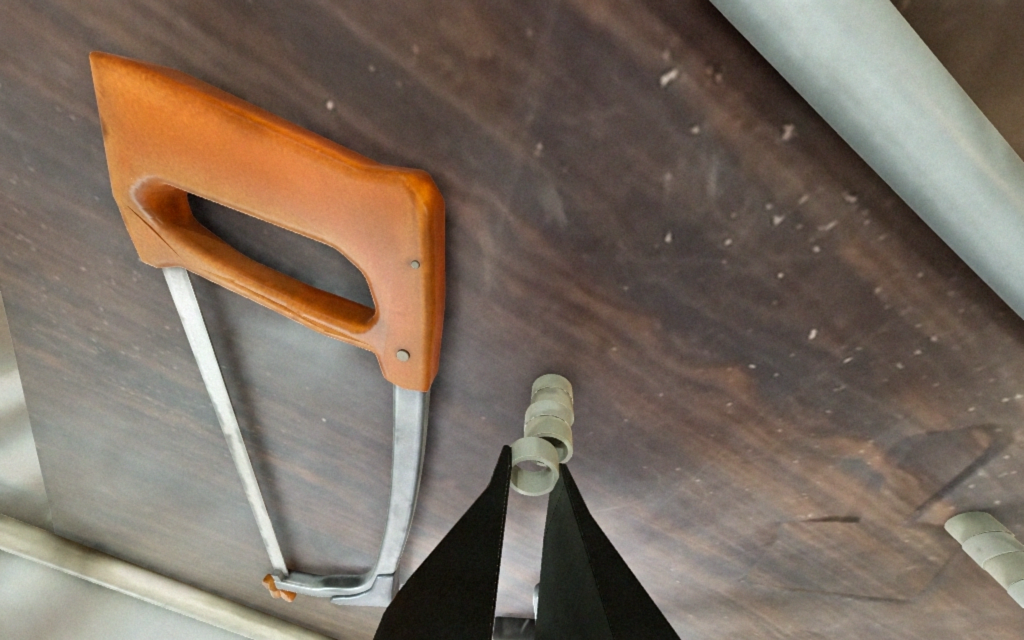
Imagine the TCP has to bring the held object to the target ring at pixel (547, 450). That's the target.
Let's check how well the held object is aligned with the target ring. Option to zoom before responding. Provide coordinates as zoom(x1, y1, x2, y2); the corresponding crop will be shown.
zoom(450, 360, 590, 500)
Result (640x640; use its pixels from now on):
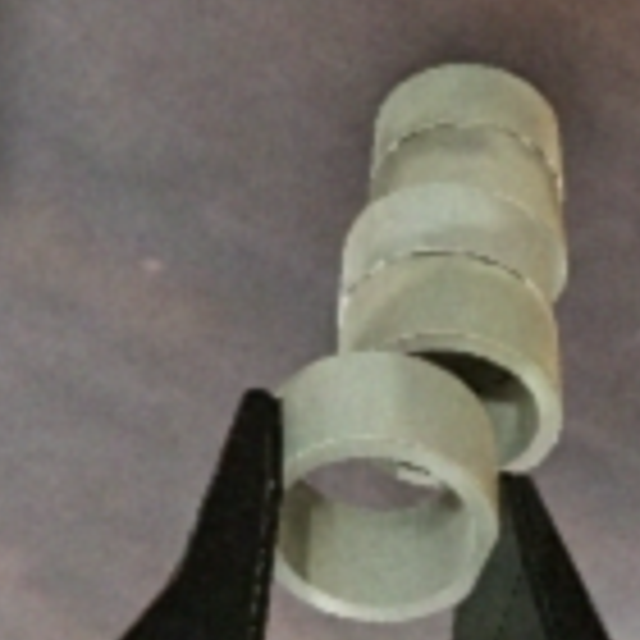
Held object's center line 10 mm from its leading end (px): x=374, y=530
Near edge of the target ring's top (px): x=451, y=333
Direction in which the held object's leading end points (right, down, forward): [0.09, -0.38, 0.92]
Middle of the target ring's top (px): x=446, y=415
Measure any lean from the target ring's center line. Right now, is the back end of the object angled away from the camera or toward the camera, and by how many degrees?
Toward the camera, 6.0 degrees
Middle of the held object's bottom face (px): x=377, y=440
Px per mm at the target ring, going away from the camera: 7.4
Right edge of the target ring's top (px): x=562, y=424
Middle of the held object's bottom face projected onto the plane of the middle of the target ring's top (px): x=379, y=409
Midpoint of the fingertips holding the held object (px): x=346, y=564
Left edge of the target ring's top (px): x=332, y=406
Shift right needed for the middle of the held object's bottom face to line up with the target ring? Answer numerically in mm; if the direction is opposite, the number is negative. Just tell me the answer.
6.3
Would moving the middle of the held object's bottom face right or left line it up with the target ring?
Right
